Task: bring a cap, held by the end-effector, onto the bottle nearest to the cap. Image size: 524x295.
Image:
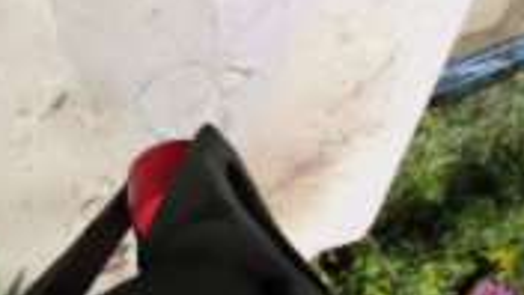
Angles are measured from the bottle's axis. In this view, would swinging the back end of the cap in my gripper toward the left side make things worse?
Yes

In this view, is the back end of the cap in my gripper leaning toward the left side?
Yes

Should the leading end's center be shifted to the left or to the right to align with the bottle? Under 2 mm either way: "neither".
Right

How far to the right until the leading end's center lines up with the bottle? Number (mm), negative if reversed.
11.8
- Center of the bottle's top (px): [196, 132]
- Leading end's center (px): [175, 172]
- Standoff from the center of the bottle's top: 10.0 mm
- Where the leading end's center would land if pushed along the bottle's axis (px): [165, 150]
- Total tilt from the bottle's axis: 13°
